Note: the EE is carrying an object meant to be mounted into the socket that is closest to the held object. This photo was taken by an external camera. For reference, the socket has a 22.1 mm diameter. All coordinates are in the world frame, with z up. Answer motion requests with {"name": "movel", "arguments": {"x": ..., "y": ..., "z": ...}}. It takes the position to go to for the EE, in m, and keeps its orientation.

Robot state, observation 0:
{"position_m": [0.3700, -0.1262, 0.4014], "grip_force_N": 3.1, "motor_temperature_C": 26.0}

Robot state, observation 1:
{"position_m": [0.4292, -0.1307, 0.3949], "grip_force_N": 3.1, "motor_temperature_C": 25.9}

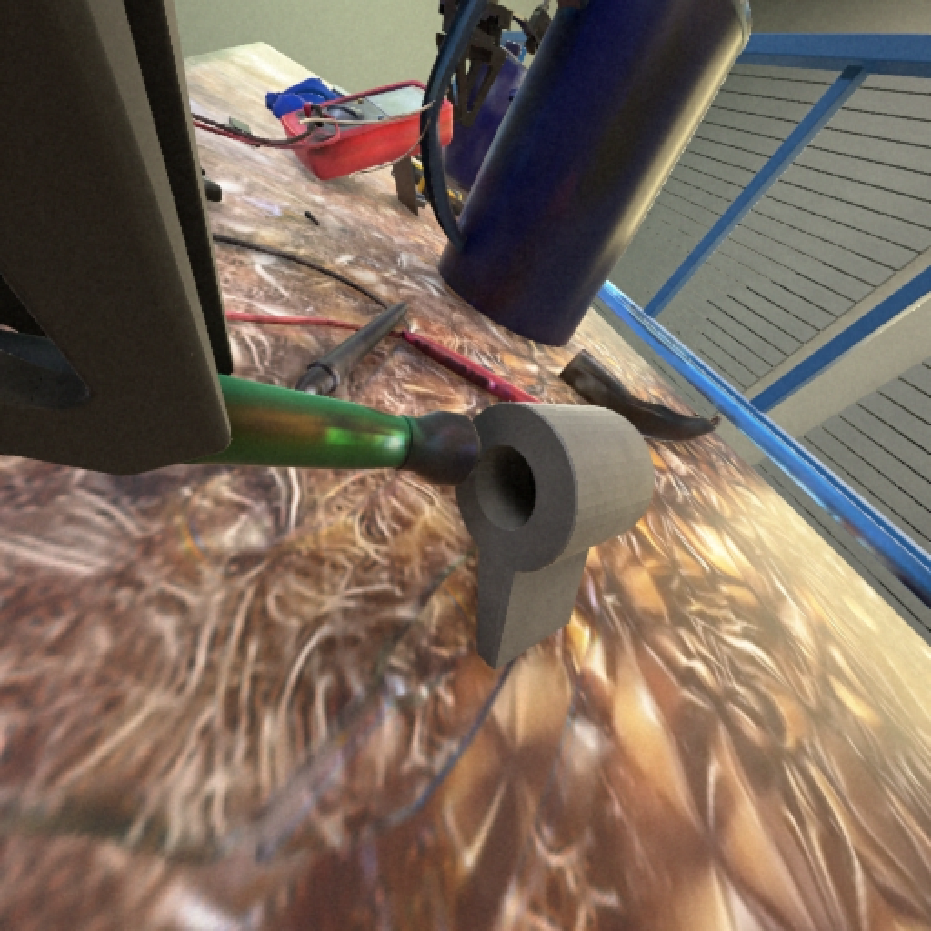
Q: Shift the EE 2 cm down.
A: {"name": "movel", "arguments": {"x": 0.4292, "y": -0.1307, "z": 0.3749}}
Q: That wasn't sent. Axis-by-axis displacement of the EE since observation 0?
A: [0.0592, -0.0045, -0.0065]
